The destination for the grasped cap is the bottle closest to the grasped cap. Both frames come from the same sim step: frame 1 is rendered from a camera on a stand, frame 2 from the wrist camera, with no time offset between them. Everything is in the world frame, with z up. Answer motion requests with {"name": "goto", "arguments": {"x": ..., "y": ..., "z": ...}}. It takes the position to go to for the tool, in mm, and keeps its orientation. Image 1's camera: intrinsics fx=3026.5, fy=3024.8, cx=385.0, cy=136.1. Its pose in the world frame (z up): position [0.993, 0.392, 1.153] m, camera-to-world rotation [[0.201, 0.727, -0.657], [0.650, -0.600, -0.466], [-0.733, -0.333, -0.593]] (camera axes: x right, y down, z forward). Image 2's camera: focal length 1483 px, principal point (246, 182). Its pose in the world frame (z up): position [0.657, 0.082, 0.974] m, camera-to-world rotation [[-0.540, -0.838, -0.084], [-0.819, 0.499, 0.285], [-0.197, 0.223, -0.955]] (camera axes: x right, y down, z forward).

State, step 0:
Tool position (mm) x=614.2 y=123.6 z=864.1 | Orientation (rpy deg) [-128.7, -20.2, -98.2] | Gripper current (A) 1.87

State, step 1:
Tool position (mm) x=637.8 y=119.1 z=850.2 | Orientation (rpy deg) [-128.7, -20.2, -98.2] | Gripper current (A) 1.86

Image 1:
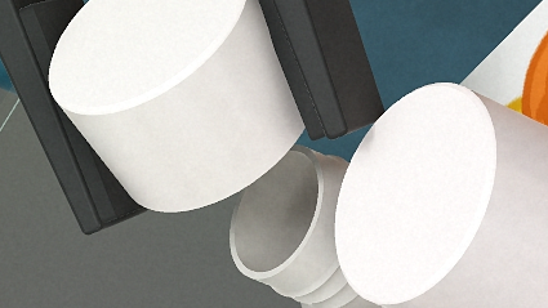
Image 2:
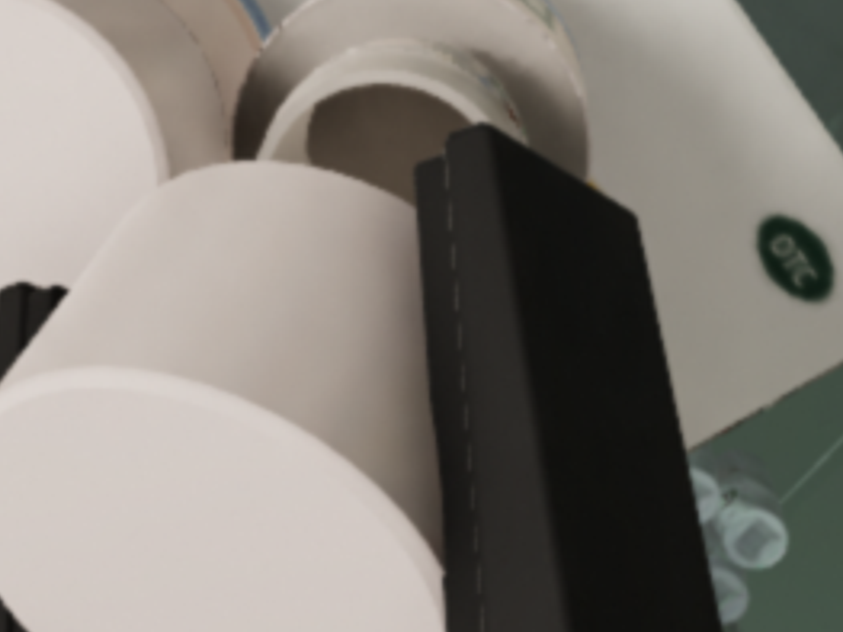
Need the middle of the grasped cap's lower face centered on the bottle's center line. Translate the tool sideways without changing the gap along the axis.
{"name": "goto", "arguments": {"x": 643.3, "y": 110.9, "z": 850.2}}
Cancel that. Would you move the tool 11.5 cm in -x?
{"name": "goto", "arguments": {"x": 522.8, "y": 119.1, "z": 850.2}}
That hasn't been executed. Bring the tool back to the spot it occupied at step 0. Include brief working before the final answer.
Now at x=637.8 y=119.1 z=850.2
Move by x=-23.6 y=4.5 z=13.9
x: 637.8 - 23.6 = 614.2
y: 119.1 + 4.5 = 123.6
z: 850.2 + 13.9 = 864.1
So: {"name": "goto", "arguments": {"x": 614.2, "y": 123.6, "z": 864.1}}
